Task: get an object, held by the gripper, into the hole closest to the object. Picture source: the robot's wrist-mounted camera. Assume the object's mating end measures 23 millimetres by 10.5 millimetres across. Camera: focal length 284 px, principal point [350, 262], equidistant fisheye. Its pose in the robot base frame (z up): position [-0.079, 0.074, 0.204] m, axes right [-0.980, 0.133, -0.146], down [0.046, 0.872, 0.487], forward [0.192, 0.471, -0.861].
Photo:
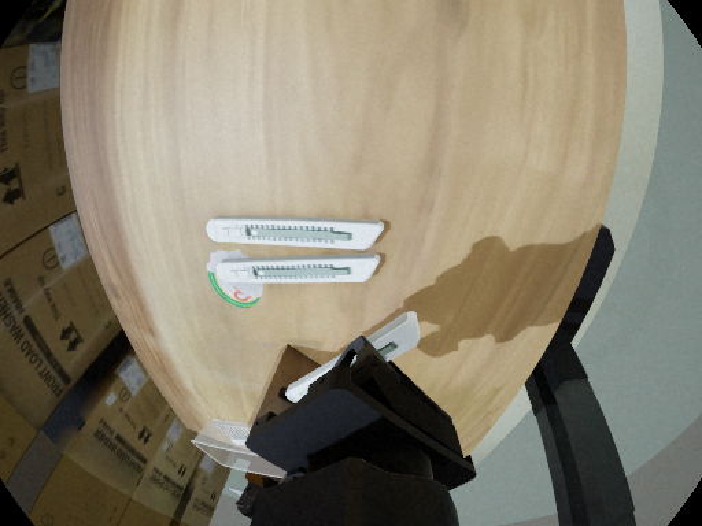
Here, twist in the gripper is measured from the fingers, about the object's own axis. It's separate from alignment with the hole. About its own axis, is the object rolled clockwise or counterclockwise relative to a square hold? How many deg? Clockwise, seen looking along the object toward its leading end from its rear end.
Counterclockwise, 6°

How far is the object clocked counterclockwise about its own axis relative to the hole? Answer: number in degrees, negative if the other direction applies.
1

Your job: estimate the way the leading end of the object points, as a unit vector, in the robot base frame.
[0.76, 0.64, -0.02]

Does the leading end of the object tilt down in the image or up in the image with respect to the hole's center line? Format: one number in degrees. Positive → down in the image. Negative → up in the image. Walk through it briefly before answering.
Leading end at [292, 396]
50 mm back along its center line: [323, 380]
If it were straight, that would be at [321, 378]
The difference has a component of 3.2 px down in the image
At about 1.17 px/mm, that's 3.2 / 1.17 = 2.7 mm
Its rear end leans asin(2.7 / 50) = 3° that way, so its leading end points up in the image
=> -3

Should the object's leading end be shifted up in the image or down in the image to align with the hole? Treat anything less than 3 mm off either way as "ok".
ok

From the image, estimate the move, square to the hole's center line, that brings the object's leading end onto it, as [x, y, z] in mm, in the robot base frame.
[-0.7, 0.8, -2.2]

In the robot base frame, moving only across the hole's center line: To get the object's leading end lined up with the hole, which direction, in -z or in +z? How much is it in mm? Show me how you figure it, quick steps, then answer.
Move down in the image ≈ -0.3 mm, along [-0.58, 0.62, 0.52]
Move away from the camera ≈ 2.4 mm, along [-0.36, 0.38, -0.85]
z: -0.3 × 0.52 + 2.4 × -0.85 = -2.2 mm
=> -z, 2.2 mm

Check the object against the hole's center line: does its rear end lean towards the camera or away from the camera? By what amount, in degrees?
0°

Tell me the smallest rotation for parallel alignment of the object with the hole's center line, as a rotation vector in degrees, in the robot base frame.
[1, -1, 3]
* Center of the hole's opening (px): [290, 397]
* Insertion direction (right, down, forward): [-0.63, 0.63, 0.46]
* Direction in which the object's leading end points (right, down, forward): [-0.66, 0.58, 0.47]
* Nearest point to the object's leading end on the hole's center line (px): [293, 395]
